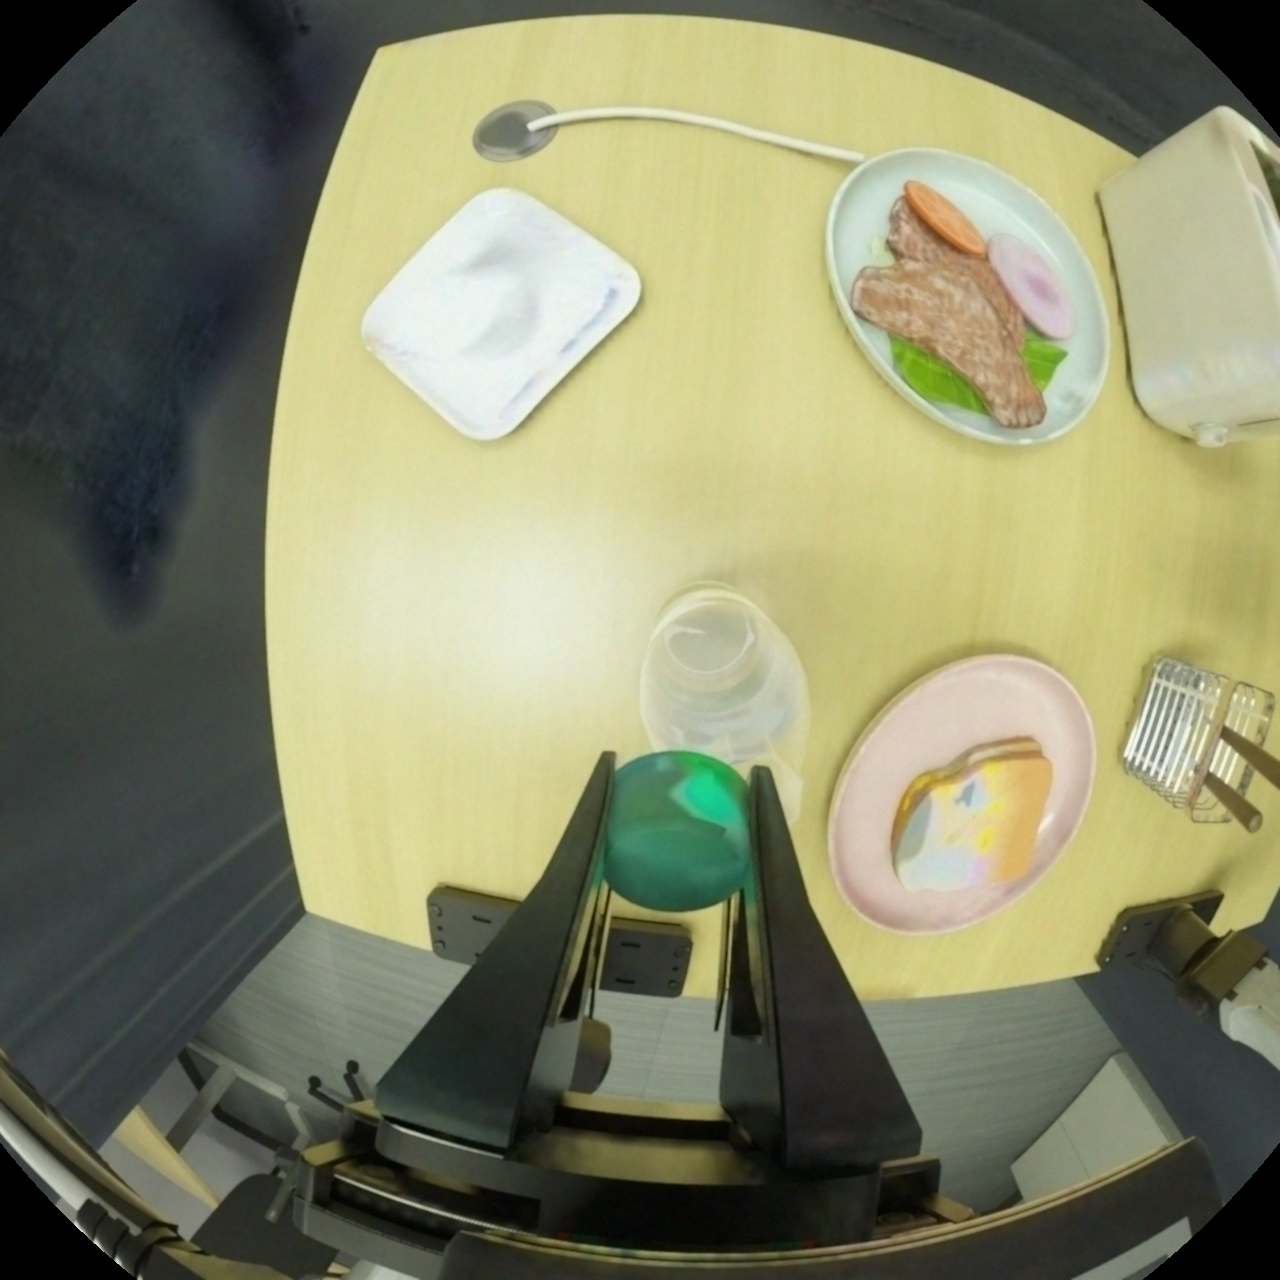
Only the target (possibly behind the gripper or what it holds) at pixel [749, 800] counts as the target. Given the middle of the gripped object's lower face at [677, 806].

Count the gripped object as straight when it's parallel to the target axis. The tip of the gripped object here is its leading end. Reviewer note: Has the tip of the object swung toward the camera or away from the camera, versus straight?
The tip has swung 18° toward the camera.
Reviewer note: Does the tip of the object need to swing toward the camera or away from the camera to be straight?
The tip needs to swing 18° away from the camera.
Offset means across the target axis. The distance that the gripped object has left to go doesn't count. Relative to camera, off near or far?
Near
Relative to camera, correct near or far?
Far
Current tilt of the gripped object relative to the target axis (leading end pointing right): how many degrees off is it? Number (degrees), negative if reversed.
4
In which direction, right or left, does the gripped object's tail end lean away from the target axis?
Left
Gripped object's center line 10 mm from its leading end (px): [675, 841]
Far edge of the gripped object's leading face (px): [687, 852]
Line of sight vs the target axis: 28°
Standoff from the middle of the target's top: 0.006 m
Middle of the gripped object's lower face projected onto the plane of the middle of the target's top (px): [677, 794]
